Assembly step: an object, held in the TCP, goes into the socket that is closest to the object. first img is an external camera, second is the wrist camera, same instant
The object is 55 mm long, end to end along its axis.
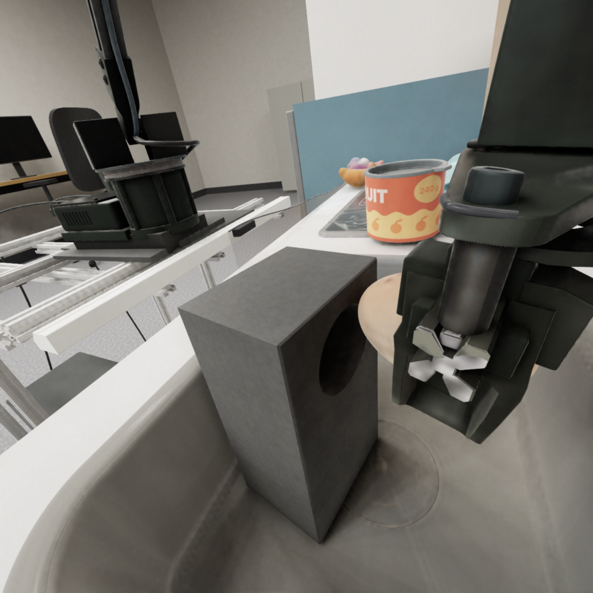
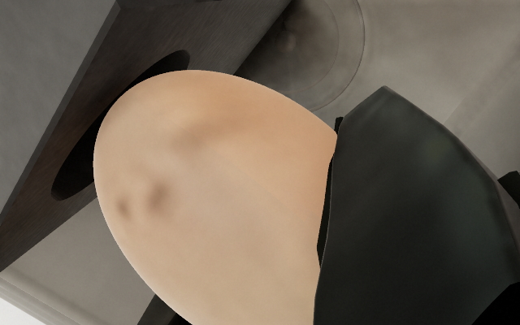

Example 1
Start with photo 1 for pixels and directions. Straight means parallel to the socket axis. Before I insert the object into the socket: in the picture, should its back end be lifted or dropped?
Lifted

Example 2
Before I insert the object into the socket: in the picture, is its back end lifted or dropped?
Dropped

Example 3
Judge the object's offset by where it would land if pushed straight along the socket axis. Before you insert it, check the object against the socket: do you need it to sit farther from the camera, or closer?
Closer

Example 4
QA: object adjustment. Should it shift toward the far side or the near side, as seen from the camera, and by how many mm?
Near side, 1.0 mm

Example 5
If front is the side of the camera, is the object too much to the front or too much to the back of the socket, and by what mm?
Too much to the back, 1.0 mm.

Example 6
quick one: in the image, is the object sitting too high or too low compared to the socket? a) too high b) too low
a

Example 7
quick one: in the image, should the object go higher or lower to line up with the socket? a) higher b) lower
b
